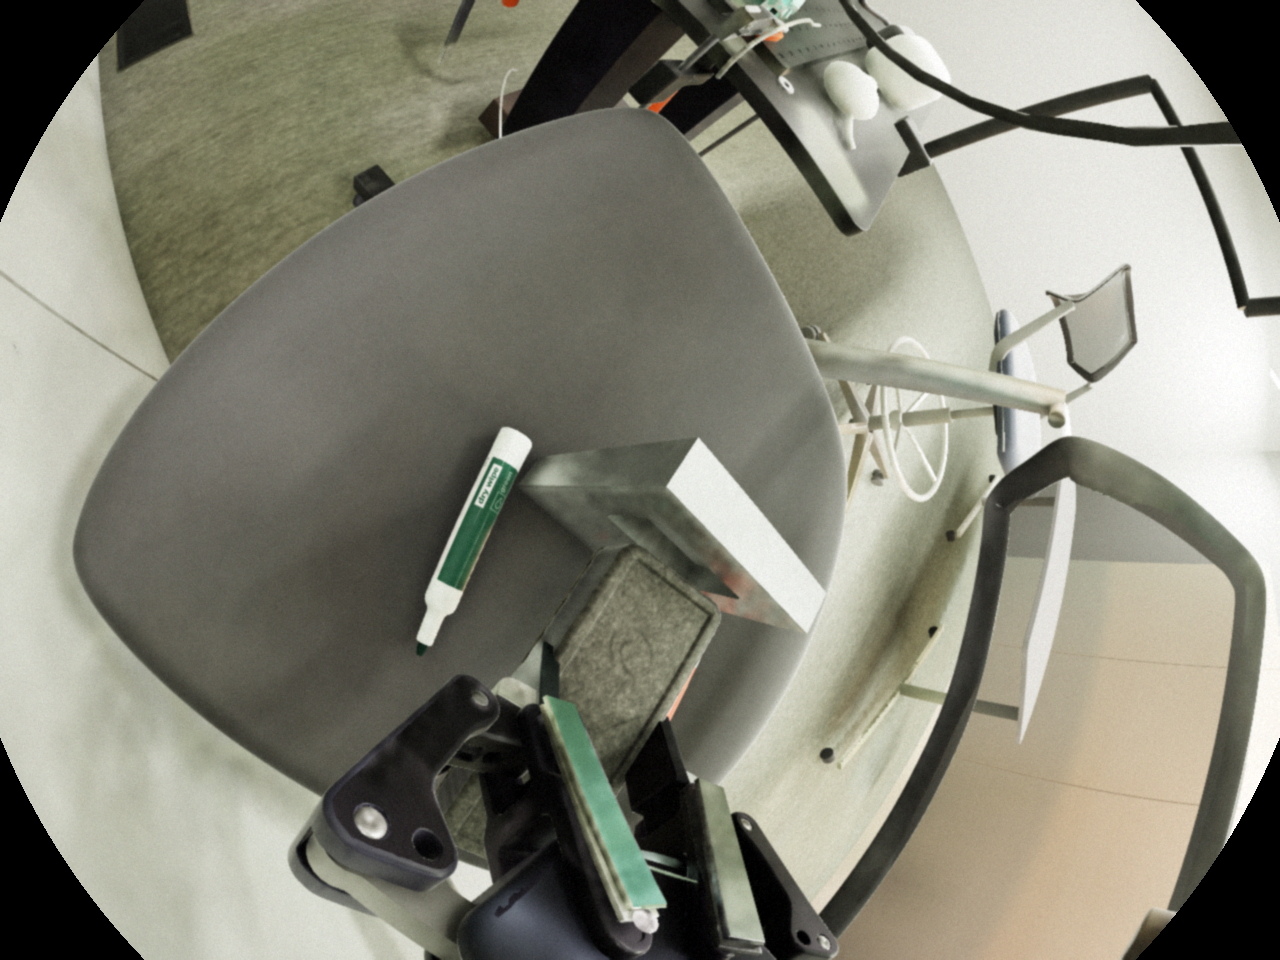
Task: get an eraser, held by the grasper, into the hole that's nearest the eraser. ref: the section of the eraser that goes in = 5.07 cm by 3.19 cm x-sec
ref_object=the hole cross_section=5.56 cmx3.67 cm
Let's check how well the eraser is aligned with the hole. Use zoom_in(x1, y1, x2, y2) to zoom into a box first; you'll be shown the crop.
zoom_in(570, 440, 860, 730)
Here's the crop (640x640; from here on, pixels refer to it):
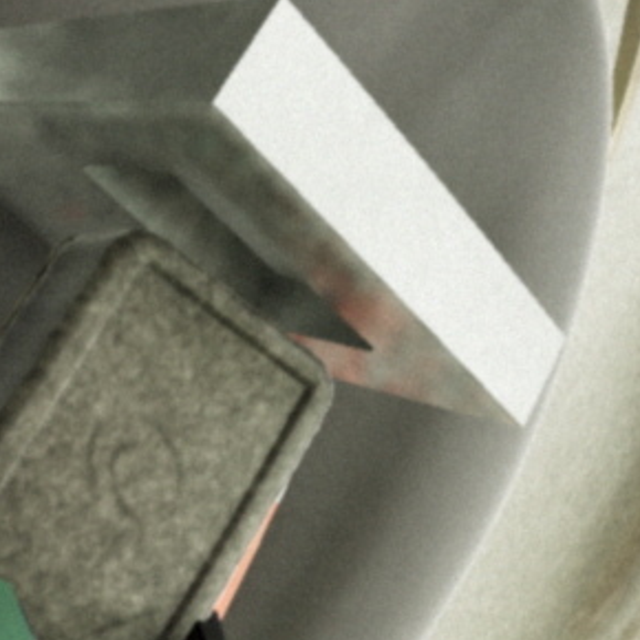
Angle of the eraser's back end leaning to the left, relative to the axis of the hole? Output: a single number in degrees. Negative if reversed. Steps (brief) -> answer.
Leading end at (205, 297)
50 mm back along its center line: (56, 539)
If it were straight, that would be at (51, 536)
The difference has a component of 5.7 px to the right
At about 5.95 px/mm, that's 5.7 / 5.95 = 1.0 mm
Its back end leans asin(1.0 / 50) = 1° that way, so its leading end points to the left
Final answer: -1
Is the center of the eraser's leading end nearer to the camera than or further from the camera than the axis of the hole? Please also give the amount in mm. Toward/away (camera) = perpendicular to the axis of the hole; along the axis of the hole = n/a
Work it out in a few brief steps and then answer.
Leading end at (205, 297), hole at (228, 260)
Gap along the axis ≈ 8.5 mm
Pushed straight in, it lands at (229, 258)
Its miss has a component of 2.3 px nearer to the camera
Scale that way ≈ 1.51 px/mm
Offset = 2.3 / 1.51 = 1.5 mm
Final answer: 1.5 mm nearer
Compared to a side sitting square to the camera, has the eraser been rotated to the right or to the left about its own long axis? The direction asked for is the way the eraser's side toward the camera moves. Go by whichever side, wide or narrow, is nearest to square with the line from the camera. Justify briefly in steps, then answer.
Across its leading end, its midline runs from (111, 224) to (291, 362)
Square to the camera, that would run from (98, 233) to (312, 359)
So it's rolled about 25° to the right
Final answer: right
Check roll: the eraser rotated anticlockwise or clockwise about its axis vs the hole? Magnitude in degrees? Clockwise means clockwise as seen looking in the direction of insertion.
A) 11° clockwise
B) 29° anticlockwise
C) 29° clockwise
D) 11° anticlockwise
D
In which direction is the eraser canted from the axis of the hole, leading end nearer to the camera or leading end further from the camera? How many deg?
2° further
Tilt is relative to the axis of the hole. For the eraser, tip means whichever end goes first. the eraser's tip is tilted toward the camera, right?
no
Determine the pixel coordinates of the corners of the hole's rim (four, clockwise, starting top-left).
(74, 162), (194, 174), (381, 355), (253, 323)
